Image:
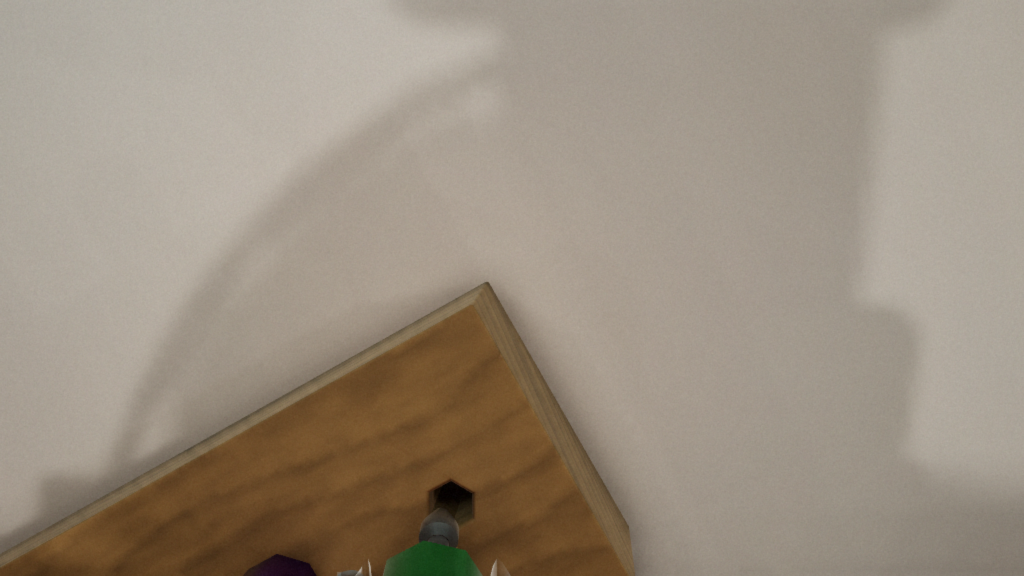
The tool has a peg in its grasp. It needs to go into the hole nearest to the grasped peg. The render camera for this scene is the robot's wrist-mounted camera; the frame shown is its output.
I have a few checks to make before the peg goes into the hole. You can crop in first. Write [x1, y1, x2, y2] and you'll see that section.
[360, 360, 570, 570]
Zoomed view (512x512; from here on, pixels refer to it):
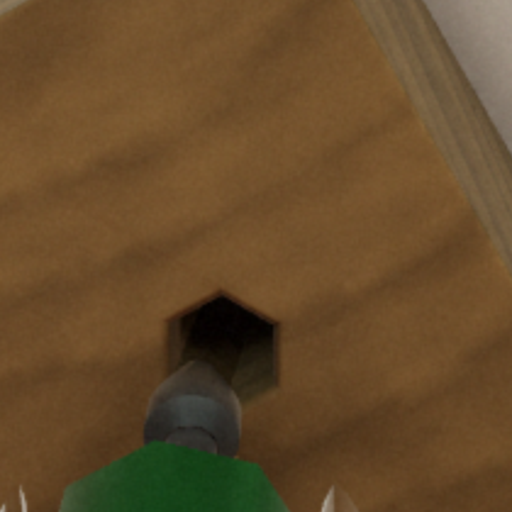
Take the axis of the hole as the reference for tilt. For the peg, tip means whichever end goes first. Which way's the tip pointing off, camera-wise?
Toward the camera.
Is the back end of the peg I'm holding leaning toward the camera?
No.
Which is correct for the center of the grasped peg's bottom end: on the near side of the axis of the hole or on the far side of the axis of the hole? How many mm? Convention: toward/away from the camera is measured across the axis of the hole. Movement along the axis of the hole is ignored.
near side, 3 mm
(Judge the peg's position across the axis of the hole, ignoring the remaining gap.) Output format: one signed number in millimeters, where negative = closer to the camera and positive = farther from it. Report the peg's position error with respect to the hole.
-3
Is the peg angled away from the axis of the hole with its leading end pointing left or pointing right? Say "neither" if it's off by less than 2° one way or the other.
left
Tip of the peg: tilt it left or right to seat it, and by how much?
Right by 6.7°
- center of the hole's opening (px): [221, 355]
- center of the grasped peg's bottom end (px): [199, 373]
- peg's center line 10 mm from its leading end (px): [186, 481]
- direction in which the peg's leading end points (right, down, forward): [0.00, -0.30, 0.95]
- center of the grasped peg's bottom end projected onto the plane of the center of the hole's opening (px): [225, 303]
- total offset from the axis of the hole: 3 mm
